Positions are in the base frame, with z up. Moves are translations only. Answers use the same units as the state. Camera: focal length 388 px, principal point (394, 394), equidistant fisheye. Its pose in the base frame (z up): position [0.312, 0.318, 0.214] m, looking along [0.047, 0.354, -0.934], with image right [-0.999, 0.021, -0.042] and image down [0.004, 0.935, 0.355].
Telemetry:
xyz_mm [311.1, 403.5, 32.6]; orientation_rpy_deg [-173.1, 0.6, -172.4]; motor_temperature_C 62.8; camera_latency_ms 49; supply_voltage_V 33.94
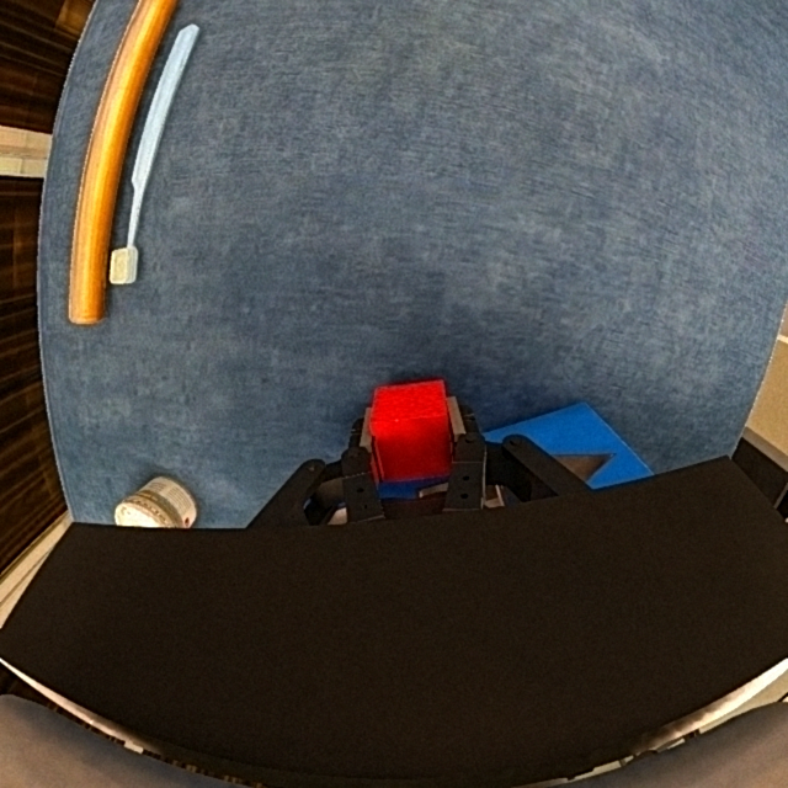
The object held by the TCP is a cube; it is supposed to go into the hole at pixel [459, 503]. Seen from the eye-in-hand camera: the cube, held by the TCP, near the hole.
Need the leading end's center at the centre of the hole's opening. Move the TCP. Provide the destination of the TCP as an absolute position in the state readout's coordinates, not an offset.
[291.1, 414.7, 57.4]

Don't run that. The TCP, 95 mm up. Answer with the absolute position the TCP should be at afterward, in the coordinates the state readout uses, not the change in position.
[311.1, 403.5, 127.6]

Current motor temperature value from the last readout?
62.8 C
